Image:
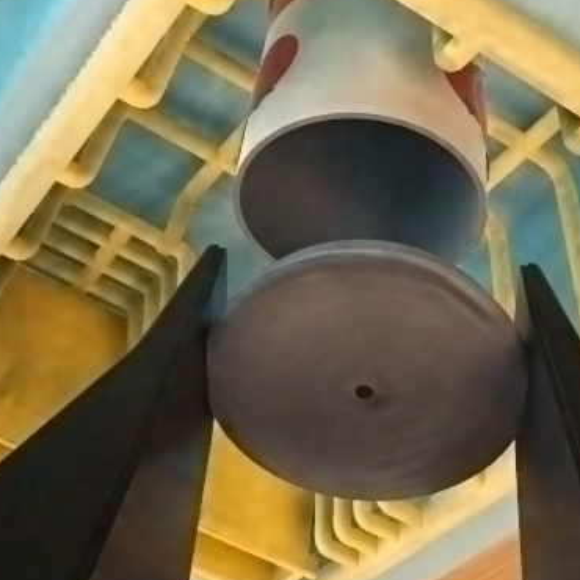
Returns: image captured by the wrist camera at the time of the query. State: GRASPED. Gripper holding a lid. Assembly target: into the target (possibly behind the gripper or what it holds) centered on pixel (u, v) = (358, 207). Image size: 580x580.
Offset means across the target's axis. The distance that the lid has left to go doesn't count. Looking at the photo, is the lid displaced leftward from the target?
No
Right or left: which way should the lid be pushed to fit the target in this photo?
It should be pushed to the left.
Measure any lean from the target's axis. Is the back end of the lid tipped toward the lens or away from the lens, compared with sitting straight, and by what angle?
Toward the lens, 9°
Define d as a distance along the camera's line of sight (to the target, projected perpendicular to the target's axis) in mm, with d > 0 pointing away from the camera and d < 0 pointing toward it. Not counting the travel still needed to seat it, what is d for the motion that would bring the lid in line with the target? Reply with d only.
6.8
